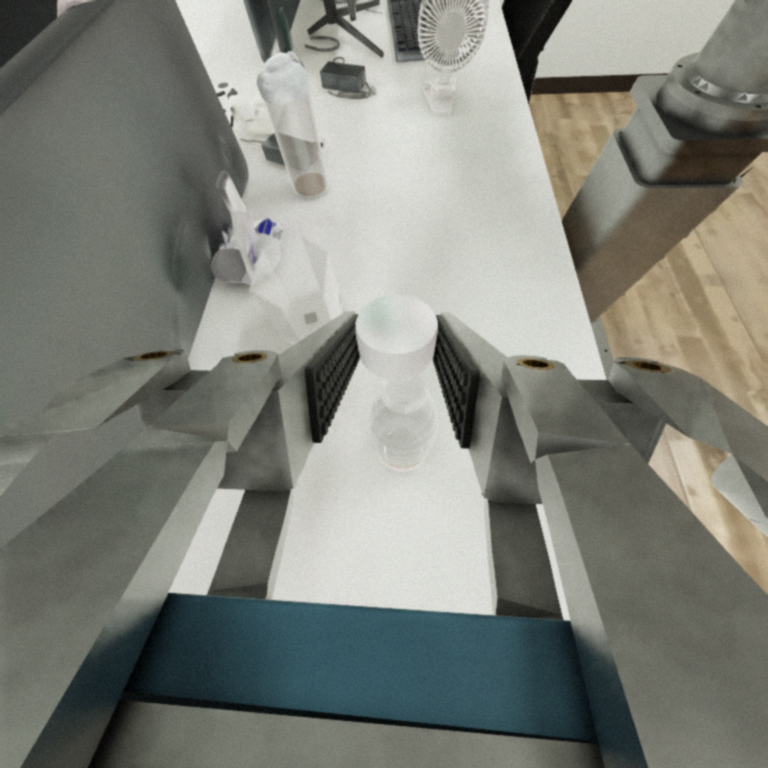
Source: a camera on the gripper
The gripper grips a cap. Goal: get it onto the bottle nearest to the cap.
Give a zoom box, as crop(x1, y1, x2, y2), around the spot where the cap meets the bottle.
crop(330, 290, 480, 440)
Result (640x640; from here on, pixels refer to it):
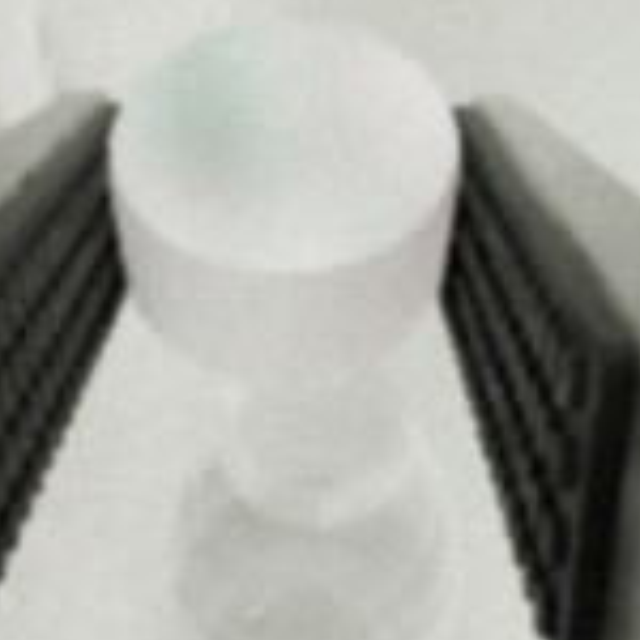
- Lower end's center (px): (283, 262)
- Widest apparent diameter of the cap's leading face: 311 px
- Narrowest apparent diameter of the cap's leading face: 243 px
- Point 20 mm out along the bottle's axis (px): (322, 332)
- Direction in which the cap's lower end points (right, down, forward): [0.03, 0.54, 0.84]
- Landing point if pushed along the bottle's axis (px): (283, 397)
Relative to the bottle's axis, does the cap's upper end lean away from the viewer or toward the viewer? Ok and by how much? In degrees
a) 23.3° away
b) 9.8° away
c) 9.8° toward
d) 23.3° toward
b
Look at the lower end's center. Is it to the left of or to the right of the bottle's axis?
Left
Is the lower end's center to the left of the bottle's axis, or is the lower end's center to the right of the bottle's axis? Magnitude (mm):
5 mm left
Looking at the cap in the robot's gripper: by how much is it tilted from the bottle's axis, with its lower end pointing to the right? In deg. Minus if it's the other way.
0.2
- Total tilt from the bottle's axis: 9.8°
